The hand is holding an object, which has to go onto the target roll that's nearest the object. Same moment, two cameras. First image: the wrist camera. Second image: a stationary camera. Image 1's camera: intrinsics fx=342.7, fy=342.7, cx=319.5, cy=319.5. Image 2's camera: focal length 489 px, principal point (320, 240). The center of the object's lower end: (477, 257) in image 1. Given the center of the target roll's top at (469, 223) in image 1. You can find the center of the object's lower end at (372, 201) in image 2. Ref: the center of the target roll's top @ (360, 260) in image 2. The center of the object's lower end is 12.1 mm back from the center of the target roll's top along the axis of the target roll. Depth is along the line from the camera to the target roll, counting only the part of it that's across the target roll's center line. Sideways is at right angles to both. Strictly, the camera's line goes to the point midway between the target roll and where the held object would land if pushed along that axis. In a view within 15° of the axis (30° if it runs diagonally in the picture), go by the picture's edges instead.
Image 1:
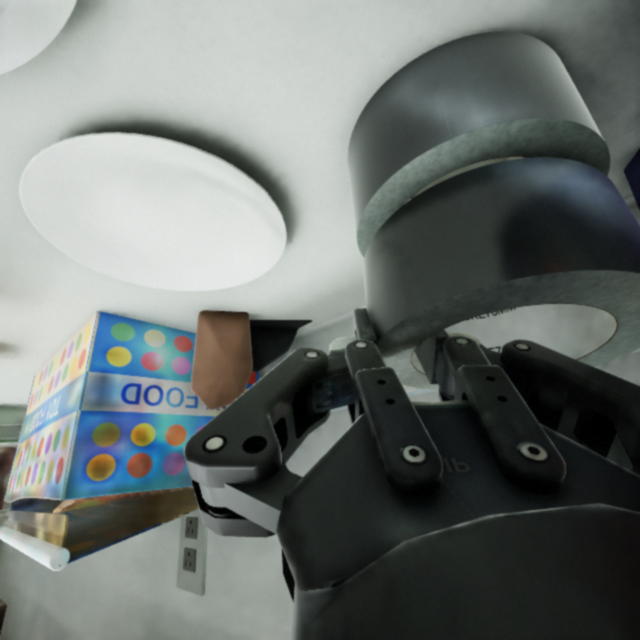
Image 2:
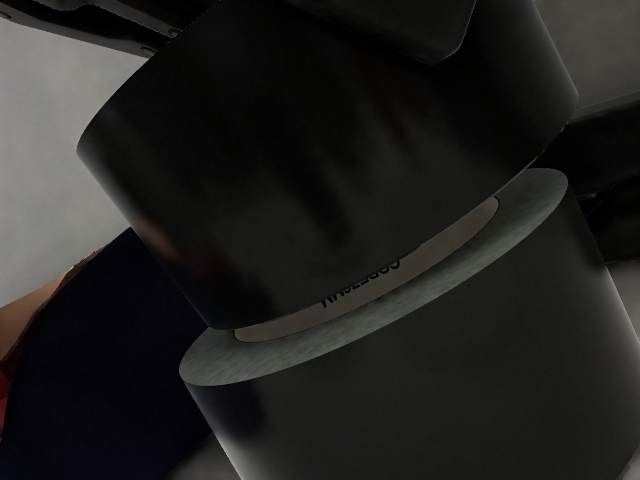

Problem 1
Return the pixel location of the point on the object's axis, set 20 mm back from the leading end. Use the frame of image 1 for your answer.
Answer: (486, 291)
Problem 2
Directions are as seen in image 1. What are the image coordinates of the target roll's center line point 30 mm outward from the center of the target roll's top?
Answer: (485, 277)
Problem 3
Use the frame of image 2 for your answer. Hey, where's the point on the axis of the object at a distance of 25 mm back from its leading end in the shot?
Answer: (324, 125)
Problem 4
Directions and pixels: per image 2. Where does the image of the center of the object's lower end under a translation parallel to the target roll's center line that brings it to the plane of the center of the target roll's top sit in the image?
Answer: (391, 238)
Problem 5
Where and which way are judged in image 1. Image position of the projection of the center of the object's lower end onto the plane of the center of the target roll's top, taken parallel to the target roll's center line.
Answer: (471, 237)
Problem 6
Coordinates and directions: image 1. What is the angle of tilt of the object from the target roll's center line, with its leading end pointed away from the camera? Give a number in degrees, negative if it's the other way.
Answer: 7
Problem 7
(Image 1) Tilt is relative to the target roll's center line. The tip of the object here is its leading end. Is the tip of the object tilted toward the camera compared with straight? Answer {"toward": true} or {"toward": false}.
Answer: {"toward": false}
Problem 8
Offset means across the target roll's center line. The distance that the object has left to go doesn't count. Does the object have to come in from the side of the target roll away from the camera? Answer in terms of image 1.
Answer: Yes
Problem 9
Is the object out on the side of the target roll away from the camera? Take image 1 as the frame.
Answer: Yes
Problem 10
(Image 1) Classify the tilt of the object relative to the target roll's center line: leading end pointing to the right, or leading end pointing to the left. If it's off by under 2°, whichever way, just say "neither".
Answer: neither
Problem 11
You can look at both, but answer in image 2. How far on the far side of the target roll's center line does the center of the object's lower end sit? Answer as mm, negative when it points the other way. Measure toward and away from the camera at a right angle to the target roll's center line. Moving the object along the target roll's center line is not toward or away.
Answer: 8
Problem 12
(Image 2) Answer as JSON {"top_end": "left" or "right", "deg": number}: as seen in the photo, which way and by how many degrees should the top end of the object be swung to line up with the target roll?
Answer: {"top_end": "right", "deg": 5}
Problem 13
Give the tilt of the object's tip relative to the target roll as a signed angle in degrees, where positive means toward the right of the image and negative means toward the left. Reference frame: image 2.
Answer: +5°
